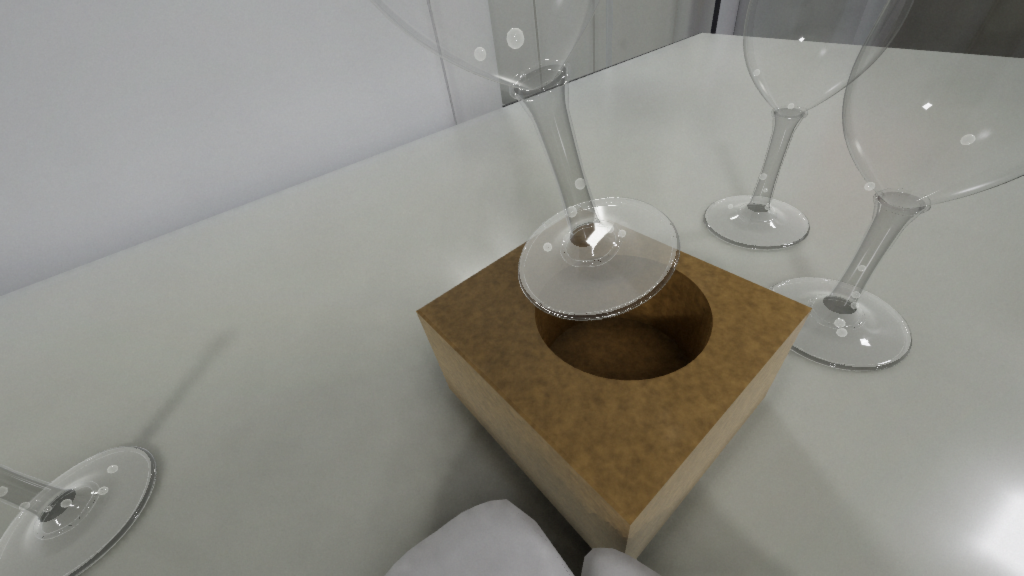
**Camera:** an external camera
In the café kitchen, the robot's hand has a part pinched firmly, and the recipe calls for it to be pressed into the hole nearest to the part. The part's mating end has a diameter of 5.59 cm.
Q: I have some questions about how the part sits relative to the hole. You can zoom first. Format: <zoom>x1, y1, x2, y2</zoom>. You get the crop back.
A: <zoom>300, 0, 830, 530</zoom>
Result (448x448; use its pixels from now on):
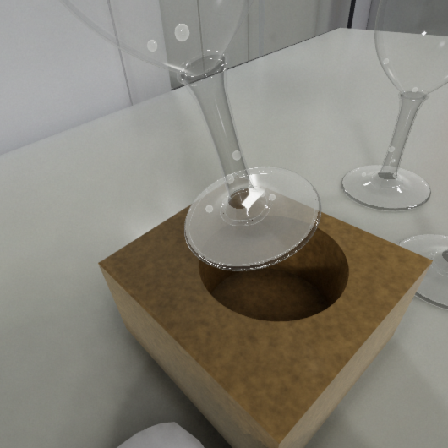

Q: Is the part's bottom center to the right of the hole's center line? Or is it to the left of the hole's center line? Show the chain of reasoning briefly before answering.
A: Bottom at [248, 216], hole at [269, 260]
Gap along the axis ≈ 10.7 mm
Pushed straight in, it lands at [248, 235]
Its miss has a component of 21.9 px to the left
Scale that way ≈ 2.46 px/mm
Offset = 21.9 / 2.46 = 8.9 mm
=> left

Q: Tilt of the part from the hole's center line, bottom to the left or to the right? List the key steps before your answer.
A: Bottom at [248, 216]
50 mm back along its center line: [214, 109]
If it were straight, that would be at [249, 92]
The difference has a component of 32.6 px to the left
At about 3.24 px/mm, that's 32.6 / 3.24 = 10.1 mm
Its top leans asin(10.1 / 50) = 12° that way, so its bottom points to the right
=> right

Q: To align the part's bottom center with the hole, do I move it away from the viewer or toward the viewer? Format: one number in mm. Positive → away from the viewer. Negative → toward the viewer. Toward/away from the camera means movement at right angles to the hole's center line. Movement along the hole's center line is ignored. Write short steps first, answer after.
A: Bottom at [248, 216], hole at [269, 260]
Gap along the axis ≈ 10.7 mm
Pushed straight in, it lands at [248, 235]
Its miss has a component of 24.2 px away from the viewer
Scale that way ≈ 1.66 px/mm
Offset = 24.2 / 1.66 = 14.6 mm
=> -14.6

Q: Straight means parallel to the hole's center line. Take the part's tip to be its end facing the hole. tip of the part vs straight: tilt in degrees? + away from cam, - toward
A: +9°

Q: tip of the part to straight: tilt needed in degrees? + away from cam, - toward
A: -9°

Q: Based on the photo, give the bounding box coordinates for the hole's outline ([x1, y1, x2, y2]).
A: [198, 215, 348, 321]

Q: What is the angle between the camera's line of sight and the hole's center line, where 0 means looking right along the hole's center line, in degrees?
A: 44°

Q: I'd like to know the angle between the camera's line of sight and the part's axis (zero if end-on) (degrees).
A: 44°

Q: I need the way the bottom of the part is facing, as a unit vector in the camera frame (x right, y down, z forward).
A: [0.36, 0.60, 0.71]
